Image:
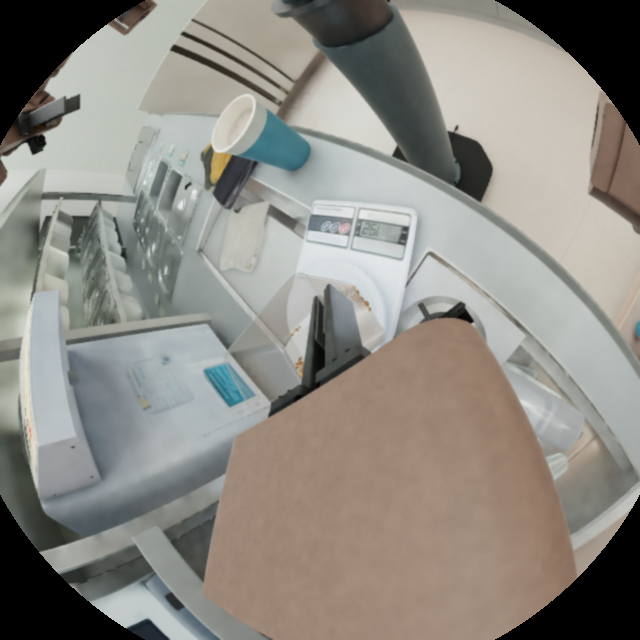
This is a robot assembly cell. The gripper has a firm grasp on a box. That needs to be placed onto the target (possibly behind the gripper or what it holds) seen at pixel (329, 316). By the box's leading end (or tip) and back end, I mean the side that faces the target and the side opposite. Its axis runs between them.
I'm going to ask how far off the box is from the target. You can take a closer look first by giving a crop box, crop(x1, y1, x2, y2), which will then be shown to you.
crop(250, 230, 500, 480)
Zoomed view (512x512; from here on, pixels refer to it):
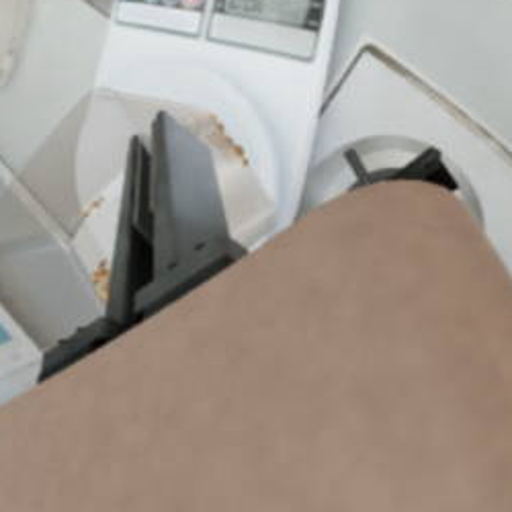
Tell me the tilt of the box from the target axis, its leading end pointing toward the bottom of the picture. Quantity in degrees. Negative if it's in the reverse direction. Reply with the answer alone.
-1
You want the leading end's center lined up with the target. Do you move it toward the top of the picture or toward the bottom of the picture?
Up
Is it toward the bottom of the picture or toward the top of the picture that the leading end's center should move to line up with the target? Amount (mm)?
26.0 mm up
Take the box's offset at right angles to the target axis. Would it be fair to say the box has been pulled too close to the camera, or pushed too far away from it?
pulled
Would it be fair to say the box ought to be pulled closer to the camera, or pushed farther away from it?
pushed
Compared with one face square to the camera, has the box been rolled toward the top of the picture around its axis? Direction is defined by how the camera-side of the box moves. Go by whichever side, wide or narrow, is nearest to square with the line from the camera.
Yes
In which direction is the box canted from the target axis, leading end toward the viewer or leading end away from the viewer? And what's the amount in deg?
0°
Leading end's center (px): (155,227)
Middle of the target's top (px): (162,178)
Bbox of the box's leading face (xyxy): [56, 97, 288, 332]
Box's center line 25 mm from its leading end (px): (128,237)
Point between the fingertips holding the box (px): (170,145)
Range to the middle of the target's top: 30.9 cm
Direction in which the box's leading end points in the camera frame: [0.55, -0.12, 0.83]
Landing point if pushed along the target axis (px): (188,216)
